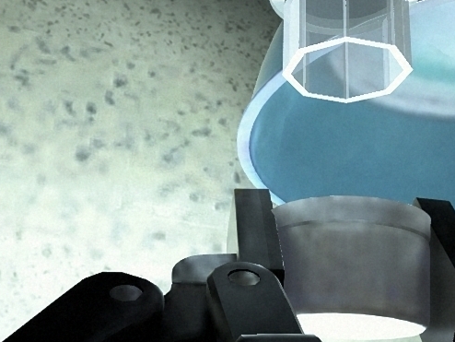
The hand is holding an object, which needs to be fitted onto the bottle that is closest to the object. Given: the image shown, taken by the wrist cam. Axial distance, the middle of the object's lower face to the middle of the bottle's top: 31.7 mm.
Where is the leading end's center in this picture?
[346, 216]

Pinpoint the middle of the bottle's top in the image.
[346, 72]

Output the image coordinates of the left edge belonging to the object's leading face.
[266, 215]

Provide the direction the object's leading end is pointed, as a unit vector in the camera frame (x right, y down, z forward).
[0.07, -0.96, 0.28]

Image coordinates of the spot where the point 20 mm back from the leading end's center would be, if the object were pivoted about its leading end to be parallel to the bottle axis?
[348, 315]

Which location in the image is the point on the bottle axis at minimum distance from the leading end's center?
[349, 212]

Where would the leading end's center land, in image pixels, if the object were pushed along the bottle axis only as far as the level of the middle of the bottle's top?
[344, 78]

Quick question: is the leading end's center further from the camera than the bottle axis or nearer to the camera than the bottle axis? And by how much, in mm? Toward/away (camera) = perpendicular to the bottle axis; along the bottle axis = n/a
Further, 2.2 mm

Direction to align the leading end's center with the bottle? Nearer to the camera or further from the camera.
Nearer

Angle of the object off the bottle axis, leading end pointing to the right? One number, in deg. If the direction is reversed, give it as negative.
2

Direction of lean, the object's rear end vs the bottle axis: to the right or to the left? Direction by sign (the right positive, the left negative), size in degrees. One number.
-2

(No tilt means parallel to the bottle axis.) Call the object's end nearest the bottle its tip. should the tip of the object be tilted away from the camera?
yes
